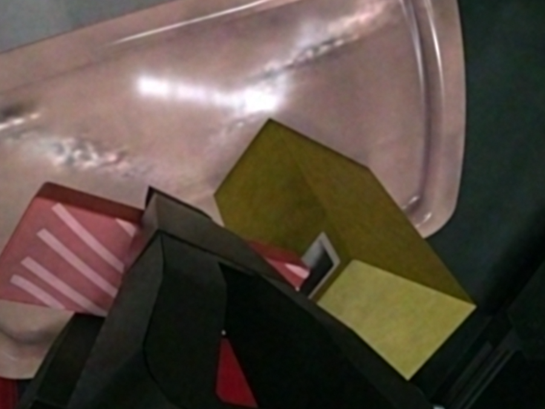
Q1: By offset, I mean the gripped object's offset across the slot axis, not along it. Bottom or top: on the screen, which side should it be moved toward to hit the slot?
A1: top
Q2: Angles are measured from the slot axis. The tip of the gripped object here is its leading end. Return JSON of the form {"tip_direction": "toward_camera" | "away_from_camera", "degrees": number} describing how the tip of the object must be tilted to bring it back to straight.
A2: {"tip_direction": "toward_camera", "degrees": 8}
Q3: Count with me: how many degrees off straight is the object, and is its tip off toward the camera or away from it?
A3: 8 degrees, away from the camera.
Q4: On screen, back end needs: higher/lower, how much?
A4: Higher, 3°
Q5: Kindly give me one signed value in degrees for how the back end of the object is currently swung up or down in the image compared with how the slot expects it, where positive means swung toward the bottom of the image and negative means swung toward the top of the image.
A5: +3°
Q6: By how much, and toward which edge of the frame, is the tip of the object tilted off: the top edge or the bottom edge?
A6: 3° toward the top edge
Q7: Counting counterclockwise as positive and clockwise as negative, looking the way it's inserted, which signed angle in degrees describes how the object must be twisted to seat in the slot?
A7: -9°
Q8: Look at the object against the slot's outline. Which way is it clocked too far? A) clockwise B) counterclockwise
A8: B
